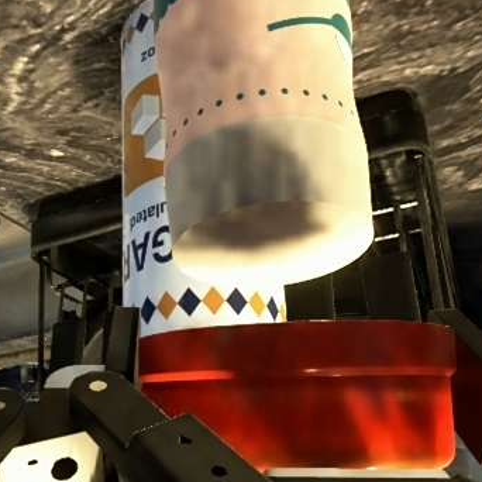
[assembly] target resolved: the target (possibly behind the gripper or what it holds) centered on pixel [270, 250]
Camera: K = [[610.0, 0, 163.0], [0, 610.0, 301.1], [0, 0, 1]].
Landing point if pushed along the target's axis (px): [273, 206]
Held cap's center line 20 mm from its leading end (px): [291, 419]
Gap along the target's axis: 37.4 mm
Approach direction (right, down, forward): [-0.03, -0.94, 0.34]
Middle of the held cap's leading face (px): [287, 338]
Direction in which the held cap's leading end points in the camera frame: [-0.02, -0.99, 0.16]
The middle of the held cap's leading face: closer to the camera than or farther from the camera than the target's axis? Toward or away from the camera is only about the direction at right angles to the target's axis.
Closer
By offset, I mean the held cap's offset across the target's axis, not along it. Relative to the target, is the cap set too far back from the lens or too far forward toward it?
Too far forward toward the lens, 29.1 mm.
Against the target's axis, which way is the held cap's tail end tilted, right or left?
Left
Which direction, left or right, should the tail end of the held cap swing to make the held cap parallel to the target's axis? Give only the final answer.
Right
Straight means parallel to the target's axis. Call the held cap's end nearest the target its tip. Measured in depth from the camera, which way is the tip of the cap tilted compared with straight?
Toward the camera
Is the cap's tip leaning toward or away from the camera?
It's leaning toward the camera.
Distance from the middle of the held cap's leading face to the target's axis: 29.2 mm
